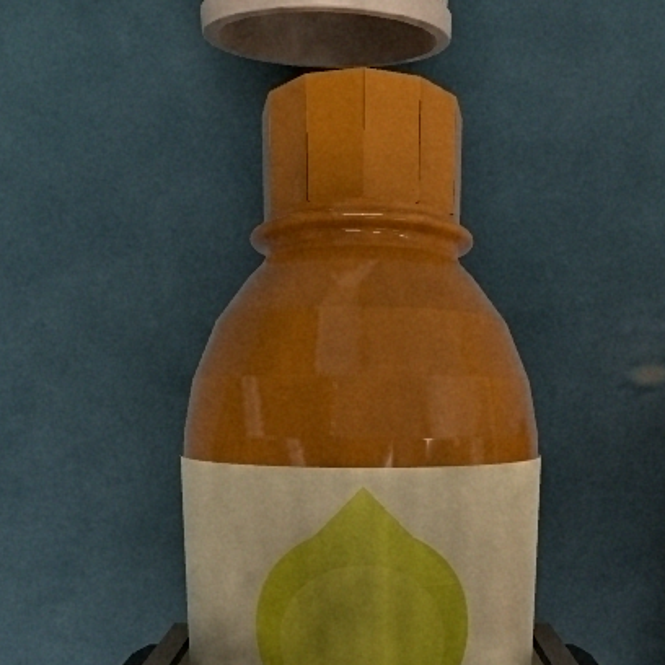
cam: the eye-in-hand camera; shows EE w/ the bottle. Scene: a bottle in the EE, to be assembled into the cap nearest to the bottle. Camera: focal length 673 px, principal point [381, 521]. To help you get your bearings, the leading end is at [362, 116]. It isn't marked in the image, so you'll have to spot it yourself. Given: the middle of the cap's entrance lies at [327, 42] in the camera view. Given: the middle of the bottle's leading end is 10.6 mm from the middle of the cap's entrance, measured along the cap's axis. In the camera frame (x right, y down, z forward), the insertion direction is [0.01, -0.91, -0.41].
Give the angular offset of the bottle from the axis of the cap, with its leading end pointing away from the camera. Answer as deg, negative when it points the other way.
+14
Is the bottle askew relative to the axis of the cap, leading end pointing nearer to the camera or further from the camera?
further
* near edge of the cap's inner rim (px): [324, 11]
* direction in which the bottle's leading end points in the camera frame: [0.00, -0.99, -0.17]
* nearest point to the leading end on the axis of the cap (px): [329, 115]
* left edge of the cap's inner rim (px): [217, 40]
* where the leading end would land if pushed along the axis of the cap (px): [362, 45]
